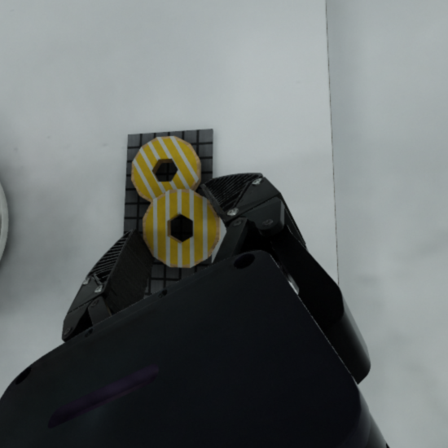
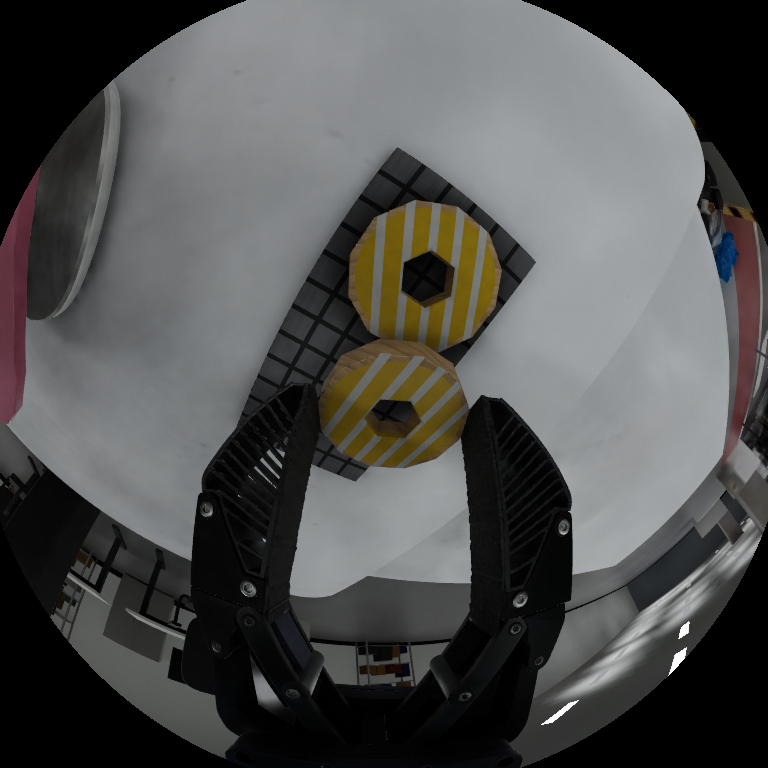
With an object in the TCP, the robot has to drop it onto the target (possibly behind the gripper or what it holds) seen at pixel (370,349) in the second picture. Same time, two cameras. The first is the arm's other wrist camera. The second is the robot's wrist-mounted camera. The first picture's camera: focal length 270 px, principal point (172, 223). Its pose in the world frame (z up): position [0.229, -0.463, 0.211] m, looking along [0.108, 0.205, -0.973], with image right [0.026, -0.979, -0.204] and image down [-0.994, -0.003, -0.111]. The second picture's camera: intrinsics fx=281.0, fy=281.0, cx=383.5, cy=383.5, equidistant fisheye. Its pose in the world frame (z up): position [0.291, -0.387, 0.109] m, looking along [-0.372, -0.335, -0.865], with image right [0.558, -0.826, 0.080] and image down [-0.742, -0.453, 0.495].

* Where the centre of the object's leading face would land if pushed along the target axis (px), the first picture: (186, 229)
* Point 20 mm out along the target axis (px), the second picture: (372, 371)
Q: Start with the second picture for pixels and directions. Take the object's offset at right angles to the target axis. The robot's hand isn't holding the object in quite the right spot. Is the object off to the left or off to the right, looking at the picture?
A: It's off to the right.
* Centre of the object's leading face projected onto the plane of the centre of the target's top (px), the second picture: (389, 384)
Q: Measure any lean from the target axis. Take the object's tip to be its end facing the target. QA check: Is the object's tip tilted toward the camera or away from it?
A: The tip is tilted 4° toward the camera.
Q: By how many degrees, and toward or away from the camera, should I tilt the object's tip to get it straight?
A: 4 degrees, away from the camera.
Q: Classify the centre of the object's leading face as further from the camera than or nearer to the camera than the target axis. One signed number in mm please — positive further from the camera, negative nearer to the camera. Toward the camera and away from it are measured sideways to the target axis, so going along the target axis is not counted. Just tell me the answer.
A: 17.5
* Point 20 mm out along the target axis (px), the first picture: (160, 214)
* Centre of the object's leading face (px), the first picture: (182, 227)
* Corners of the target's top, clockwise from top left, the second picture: (397, 145), (537, 262), (355, 482), (234, 429)
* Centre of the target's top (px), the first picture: (166, 218)
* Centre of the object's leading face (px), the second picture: (393, 402)
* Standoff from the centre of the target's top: 14.7 mm
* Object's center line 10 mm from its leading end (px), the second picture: (393, 419)
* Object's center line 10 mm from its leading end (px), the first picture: (179, 228)
